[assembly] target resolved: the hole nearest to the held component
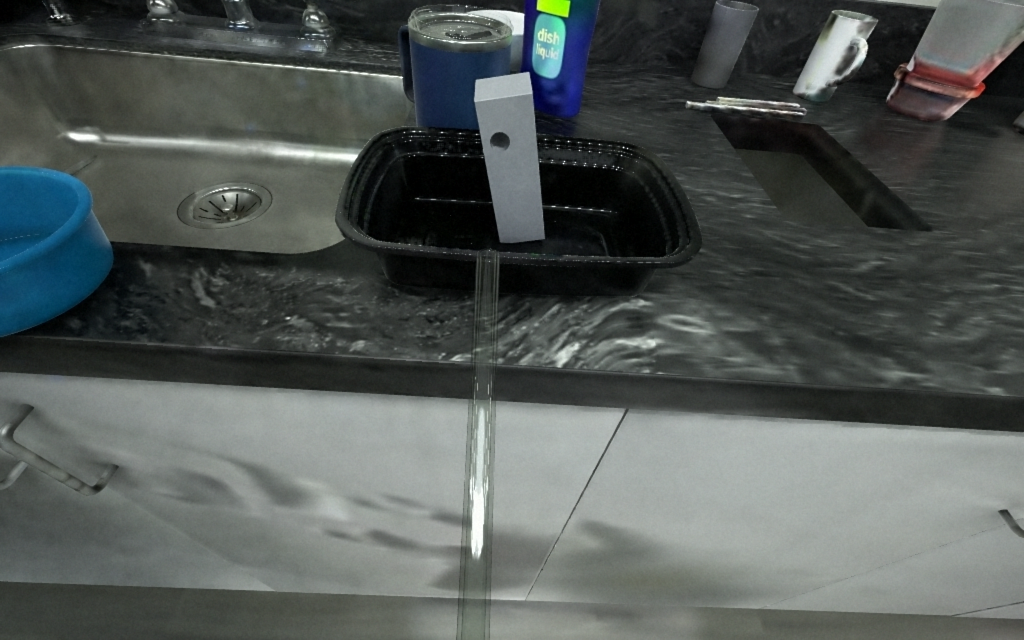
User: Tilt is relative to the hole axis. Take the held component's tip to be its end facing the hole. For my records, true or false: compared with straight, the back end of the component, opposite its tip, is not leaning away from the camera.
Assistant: False
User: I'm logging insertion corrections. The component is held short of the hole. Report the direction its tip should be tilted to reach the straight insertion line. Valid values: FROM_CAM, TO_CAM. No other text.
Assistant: FROM_CAM
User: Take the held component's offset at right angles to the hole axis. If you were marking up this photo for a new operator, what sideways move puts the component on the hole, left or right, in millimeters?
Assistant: Right, 6.5 mm
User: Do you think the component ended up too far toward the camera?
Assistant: Yes
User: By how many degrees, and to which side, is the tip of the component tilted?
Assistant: 1.9° to the right
